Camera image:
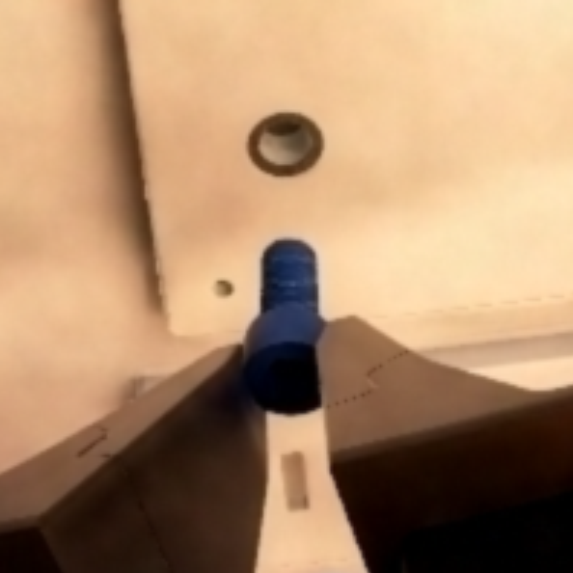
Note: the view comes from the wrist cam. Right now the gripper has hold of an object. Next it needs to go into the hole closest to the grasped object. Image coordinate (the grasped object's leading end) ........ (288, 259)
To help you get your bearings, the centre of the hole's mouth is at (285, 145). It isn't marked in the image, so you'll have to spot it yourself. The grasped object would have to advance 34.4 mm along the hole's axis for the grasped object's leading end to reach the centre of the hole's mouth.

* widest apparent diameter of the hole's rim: 53 px
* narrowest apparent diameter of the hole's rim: 44 px
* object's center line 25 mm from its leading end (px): (289, 365)
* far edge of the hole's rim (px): (288, 167)
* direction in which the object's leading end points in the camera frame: [-0.05, -0.40, 0.91]
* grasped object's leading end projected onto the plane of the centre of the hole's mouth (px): (275, 133)
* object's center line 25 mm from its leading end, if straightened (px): (301, 371)

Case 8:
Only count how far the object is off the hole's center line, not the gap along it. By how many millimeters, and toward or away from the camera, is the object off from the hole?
2.5 mm toward the camera.

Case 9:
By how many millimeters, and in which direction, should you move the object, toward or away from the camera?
2.5 mm away from the camera

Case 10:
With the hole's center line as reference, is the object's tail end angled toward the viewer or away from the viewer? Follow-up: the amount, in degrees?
toward, 3°

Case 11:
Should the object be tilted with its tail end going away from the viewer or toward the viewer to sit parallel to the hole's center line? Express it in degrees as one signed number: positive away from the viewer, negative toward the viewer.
+3

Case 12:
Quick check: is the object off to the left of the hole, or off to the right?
It's off to the left.

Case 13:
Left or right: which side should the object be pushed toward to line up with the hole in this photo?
right

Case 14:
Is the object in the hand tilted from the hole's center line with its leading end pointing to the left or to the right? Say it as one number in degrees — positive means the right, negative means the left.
+4
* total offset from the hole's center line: 2.9 mm
